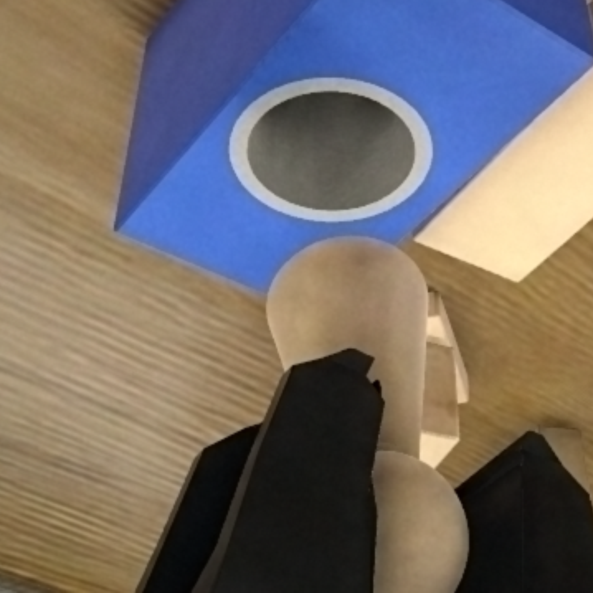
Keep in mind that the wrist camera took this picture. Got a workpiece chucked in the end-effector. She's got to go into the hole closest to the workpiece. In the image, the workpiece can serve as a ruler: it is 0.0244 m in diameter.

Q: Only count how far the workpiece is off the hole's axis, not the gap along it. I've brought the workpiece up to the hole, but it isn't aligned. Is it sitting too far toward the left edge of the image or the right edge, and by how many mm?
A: The right edge, 3 mm
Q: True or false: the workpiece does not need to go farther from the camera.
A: False
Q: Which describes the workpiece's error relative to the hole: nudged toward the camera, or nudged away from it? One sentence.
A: It's nudged toward the camera.
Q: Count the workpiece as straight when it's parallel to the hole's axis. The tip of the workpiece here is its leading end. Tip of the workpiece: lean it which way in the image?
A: Right
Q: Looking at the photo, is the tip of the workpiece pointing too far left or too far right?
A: It's pointing too far left.
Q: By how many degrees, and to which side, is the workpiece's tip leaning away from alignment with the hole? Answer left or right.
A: 4 degrees, left
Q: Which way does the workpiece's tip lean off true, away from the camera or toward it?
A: Away
